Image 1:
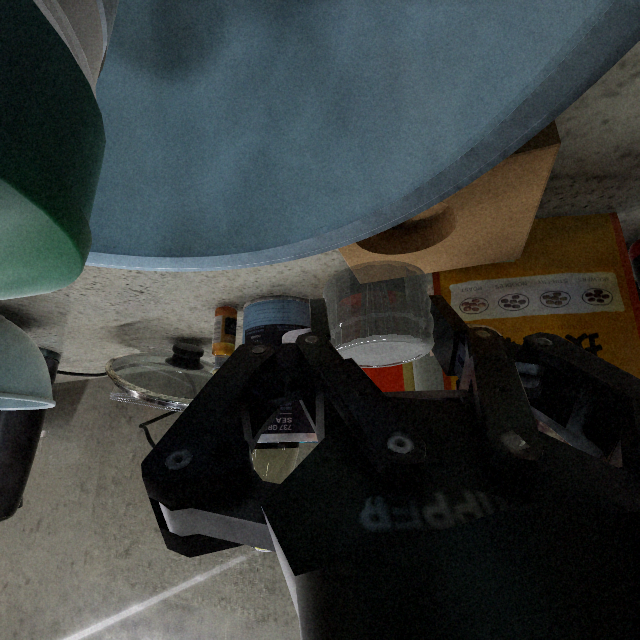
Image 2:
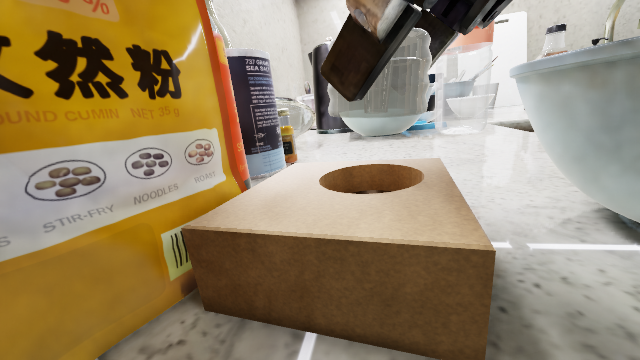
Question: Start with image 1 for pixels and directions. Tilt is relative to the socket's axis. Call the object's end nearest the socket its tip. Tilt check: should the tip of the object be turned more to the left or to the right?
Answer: right
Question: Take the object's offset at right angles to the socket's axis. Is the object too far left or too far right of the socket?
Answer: left
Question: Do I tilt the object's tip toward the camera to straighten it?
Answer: Yes.
